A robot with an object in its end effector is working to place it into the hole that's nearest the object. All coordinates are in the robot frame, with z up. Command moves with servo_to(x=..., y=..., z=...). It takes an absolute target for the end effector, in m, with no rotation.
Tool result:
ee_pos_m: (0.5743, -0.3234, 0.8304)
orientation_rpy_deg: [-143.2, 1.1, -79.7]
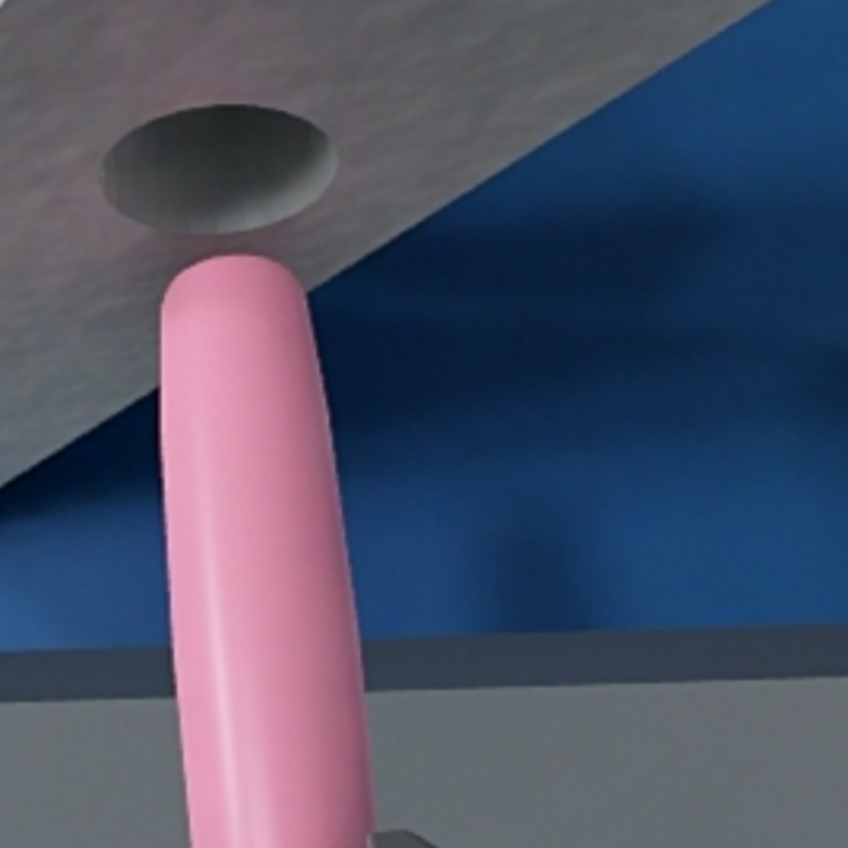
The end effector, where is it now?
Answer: (0.5743, -0.3234, 0.8304)

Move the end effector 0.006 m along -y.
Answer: servo_to(x=0.5743, y=-0.3294, z=0.8304)
